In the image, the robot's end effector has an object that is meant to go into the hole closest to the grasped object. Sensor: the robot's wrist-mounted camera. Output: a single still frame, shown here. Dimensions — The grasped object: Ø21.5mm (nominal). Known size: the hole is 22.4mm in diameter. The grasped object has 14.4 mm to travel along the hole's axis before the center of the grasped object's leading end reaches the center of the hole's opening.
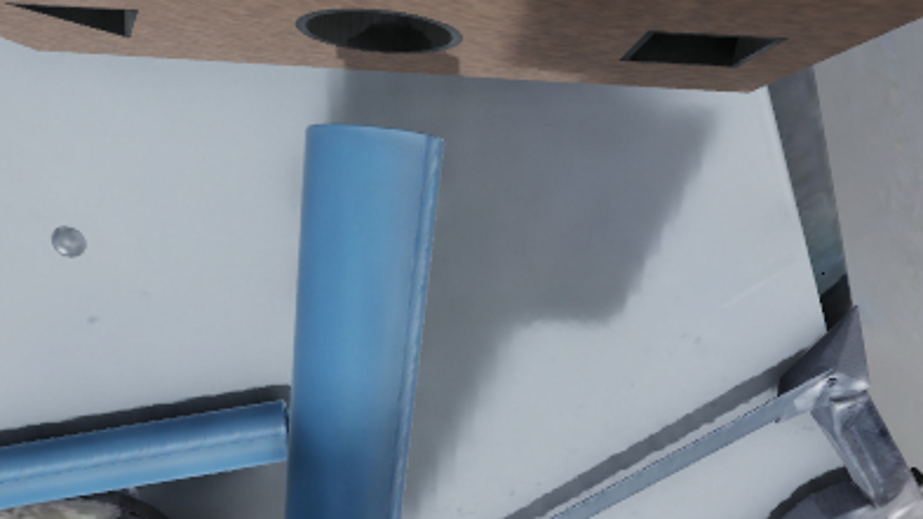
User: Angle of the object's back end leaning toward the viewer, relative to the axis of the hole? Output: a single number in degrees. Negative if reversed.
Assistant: 0

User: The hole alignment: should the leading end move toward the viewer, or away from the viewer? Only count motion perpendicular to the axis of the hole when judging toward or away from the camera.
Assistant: Away

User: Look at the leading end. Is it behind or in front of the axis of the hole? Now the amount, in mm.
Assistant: 3 mm in front

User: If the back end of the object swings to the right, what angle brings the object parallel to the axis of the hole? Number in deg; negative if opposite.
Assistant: 1

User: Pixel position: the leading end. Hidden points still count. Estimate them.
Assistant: [375, 134]

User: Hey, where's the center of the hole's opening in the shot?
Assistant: [379, 33]

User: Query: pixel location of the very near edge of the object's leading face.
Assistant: [375, 125]

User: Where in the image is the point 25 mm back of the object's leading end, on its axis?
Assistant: [361, 296]

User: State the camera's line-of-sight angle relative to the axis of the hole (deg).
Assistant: 77

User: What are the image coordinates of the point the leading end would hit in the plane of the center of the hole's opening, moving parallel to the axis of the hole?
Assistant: [382, 28]

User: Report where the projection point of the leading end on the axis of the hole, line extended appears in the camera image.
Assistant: [371, 135]

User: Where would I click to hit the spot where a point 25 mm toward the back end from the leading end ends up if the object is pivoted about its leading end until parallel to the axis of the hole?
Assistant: [363, 296]
